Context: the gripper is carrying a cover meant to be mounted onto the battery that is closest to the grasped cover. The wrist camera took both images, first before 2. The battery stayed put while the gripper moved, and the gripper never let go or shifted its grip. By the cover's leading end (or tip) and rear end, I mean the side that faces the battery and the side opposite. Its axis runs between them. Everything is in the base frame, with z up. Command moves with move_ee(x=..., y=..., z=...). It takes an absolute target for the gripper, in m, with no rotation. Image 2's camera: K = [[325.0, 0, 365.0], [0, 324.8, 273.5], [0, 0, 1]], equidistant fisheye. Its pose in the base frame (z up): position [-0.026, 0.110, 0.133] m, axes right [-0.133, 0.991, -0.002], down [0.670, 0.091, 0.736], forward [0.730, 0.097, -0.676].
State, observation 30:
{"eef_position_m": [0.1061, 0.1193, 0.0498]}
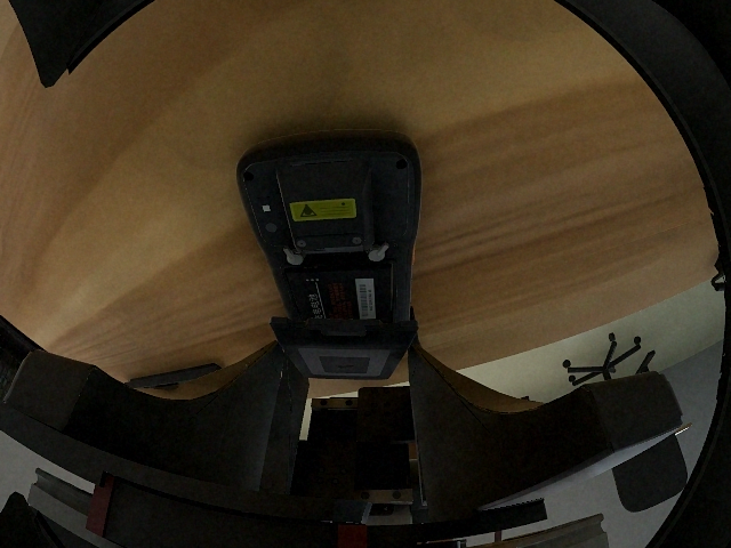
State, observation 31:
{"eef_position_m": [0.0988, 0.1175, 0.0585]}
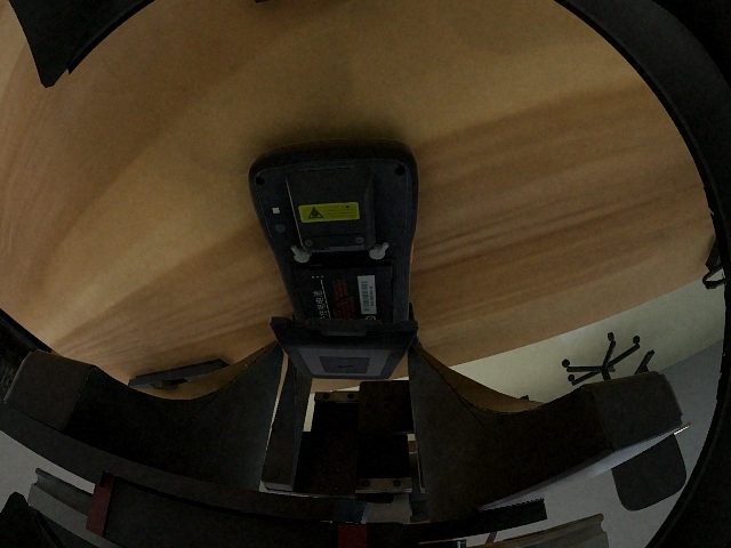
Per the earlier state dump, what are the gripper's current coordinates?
[0.0988, 0.1175, 0.0585]
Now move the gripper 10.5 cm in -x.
move_ee(x=-0.0062, y=0.1175, z=0.0585)
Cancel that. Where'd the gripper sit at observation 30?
[0.1061, 0.1193, 0.0498]
